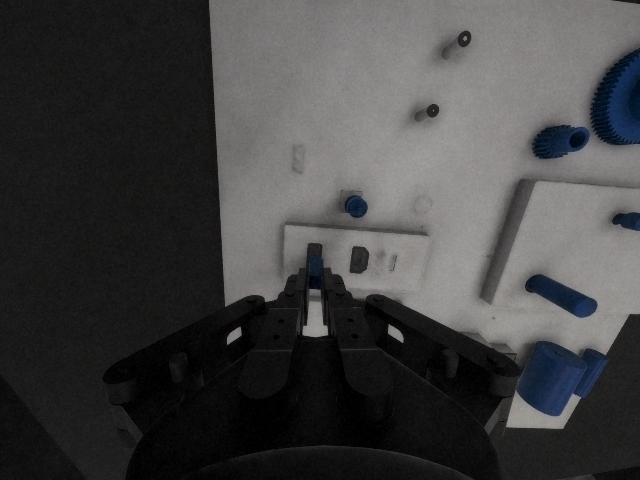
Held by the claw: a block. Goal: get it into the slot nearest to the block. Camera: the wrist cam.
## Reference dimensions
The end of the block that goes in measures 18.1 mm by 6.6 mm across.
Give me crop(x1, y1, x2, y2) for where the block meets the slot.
crop(260, 210, 360, 310)
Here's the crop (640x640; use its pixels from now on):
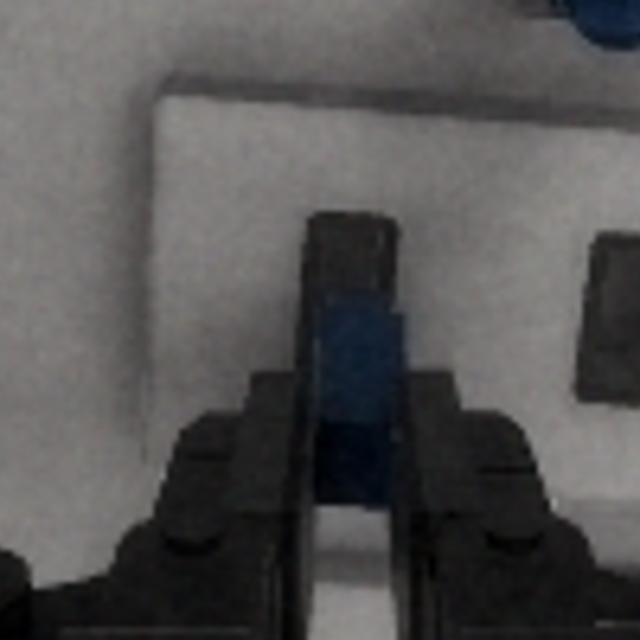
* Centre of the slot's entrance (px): (346, 303)
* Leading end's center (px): (350, 357)
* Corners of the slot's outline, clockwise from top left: (321, 227), (383, 232), (370, 376), (311, 373)
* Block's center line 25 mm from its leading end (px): (355, 455)
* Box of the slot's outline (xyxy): [311, 227, 383, 376]
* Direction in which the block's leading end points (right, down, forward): [-0.05, -0.30, 0.95]
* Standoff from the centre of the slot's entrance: 9.2 mm
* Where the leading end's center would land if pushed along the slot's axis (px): (349, 327)
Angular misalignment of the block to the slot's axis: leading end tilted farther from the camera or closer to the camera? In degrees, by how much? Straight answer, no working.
0°
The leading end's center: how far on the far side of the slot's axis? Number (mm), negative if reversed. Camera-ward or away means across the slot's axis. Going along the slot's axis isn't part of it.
3.2
